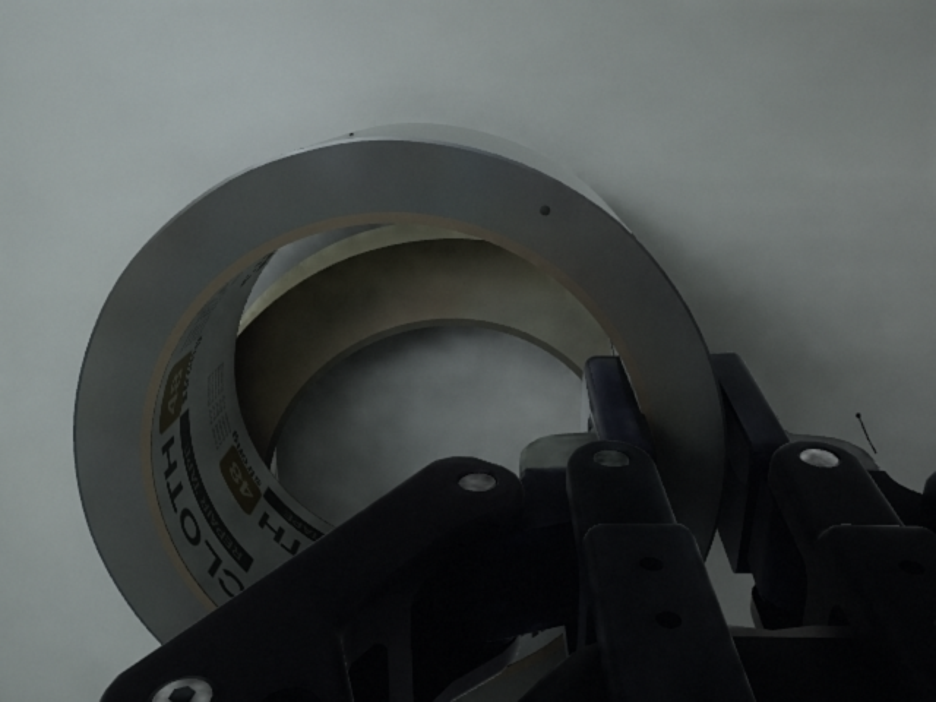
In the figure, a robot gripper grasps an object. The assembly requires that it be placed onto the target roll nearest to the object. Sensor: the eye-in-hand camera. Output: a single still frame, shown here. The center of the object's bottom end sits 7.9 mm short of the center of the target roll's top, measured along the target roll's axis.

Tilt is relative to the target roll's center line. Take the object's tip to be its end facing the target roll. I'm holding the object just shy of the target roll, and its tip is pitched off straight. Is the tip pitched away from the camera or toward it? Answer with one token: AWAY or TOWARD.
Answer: AWAY
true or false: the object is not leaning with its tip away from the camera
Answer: false
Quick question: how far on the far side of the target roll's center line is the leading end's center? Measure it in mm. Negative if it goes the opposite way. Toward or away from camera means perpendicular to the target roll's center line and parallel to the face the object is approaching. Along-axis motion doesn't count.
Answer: -31.0
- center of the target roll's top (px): (447, 496)
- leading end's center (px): (422, 378)
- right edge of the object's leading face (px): (670, 332)
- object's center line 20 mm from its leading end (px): (413, 410)
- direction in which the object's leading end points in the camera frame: [0.03, -0.27, 0.96]
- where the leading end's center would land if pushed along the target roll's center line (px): (419, 366)
